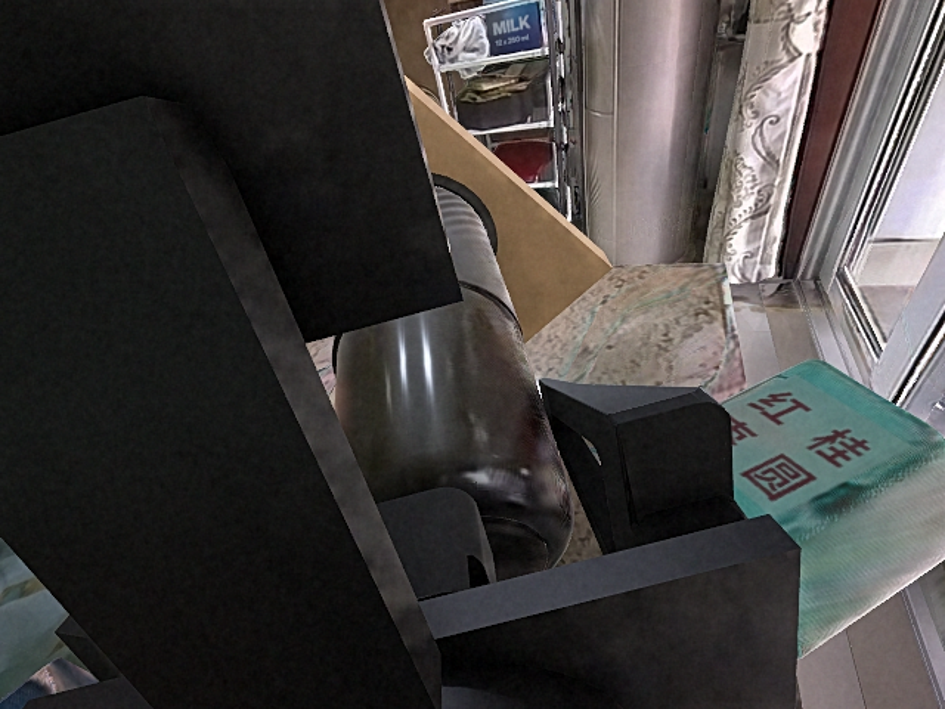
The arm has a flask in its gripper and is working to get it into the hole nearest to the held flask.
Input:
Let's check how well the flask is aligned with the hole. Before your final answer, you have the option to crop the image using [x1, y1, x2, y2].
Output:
[40, 0, 620, 580]
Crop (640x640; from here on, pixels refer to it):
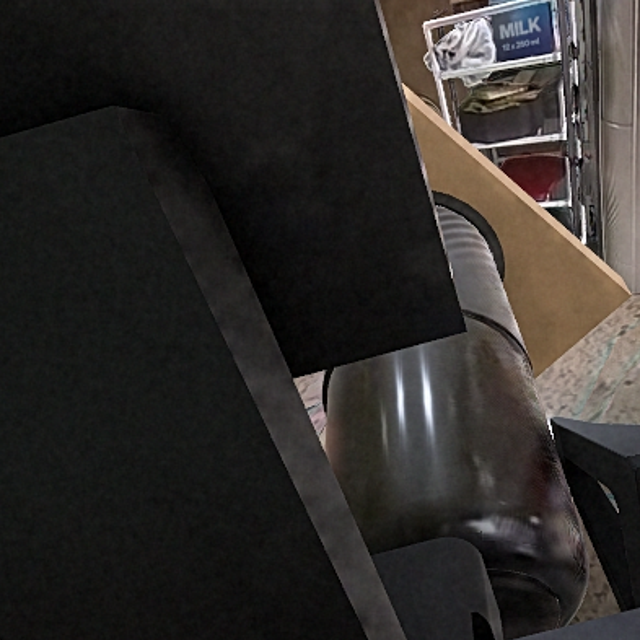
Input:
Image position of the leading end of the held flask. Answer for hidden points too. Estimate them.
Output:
(416, 281)
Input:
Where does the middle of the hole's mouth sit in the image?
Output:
(420, 274)
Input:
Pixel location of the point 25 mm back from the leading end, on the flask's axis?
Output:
(419, 306)
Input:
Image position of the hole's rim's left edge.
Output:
(343, 271)
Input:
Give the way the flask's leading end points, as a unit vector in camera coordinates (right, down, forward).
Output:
[-0.15, -0.62, 0.77]
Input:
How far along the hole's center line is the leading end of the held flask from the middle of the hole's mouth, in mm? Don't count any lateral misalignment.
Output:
29.8 mm
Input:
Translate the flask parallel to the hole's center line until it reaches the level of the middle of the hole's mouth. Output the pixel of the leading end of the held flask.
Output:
(417, 253)
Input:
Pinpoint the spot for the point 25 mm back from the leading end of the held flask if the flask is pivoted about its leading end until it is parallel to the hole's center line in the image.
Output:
(416, 309)
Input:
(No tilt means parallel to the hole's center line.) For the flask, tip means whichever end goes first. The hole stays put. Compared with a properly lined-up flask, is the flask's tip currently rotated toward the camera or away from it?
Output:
The tip is rotated 4° away from the camera.
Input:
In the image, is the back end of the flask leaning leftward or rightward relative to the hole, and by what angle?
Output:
Rightward, 4°
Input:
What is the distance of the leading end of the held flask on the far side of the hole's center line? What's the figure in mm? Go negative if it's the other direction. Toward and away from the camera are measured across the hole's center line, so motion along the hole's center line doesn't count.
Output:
-12.6
